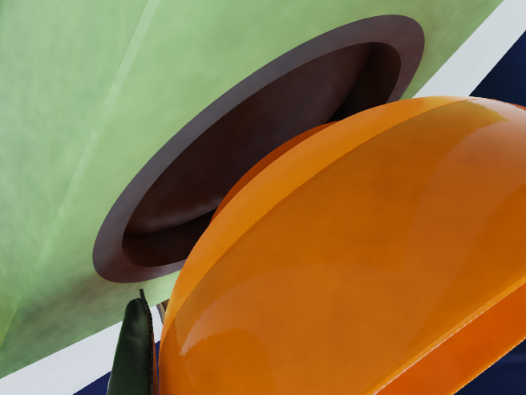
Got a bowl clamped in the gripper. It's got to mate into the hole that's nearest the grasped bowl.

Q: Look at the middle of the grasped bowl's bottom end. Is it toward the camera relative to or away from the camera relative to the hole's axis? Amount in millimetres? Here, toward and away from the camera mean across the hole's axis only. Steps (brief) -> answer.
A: Leading end at (294, 199), hole at (267, 168)
Gap along the axis ≈ 9.8 mm
Pushed straight in, it lands at (272, 170)
Its miss has a component of 4.7 px away from the camera
Scale that way ≈ 1.17 px/mm
Offset = 4.7 / 1.17 = 4.0 mm
=> Away, 4.0 mm

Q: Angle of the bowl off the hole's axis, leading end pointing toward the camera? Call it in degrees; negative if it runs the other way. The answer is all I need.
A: -12

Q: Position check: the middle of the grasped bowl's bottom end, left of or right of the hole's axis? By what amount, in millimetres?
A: Right, 0.6 mm

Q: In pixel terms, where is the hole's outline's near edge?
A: (225, 113)

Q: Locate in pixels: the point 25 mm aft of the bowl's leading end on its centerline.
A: (355, 275)

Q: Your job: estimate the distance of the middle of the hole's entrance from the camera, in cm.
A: 14.4 cm

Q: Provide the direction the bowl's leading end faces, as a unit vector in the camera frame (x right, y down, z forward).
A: [-0.52, -0.70, 0.49]

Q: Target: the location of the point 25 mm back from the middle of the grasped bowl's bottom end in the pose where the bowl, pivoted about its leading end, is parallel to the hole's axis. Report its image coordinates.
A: (356, 280)

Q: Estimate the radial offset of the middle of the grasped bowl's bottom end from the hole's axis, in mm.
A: 4.1 mm
